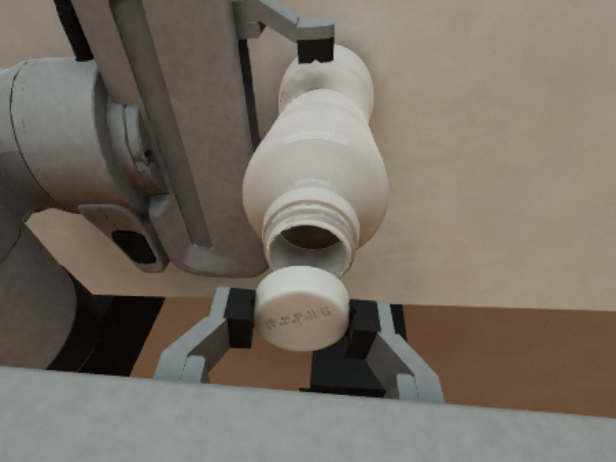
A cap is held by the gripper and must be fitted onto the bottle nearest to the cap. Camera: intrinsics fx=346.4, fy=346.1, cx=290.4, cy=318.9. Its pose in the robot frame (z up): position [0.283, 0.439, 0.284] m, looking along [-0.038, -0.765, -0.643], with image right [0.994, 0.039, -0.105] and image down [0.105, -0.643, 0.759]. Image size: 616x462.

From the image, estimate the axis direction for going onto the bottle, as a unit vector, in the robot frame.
[0.00, 0.00, -1.00]
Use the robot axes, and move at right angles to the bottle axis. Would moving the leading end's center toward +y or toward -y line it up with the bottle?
+y
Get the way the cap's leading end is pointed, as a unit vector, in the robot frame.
[-0.05, -0.02, -1.00]
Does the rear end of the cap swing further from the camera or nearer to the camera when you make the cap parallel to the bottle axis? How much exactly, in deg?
Further, 1°
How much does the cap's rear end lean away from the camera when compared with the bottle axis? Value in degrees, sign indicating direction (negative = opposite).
-1
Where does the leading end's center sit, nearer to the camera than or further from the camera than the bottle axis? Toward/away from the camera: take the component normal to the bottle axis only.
Further
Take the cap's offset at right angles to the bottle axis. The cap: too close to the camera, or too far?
Too far
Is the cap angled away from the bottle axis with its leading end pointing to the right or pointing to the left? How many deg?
Left, 3°
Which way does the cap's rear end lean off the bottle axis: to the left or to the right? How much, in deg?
Right, 3°
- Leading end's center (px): [301, 301]
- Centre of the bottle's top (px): [307, 259]
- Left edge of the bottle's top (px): [264, 254]
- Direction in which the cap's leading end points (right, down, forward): [0.05, -0.75, 0.66]
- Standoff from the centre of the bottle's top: 5.9 mm
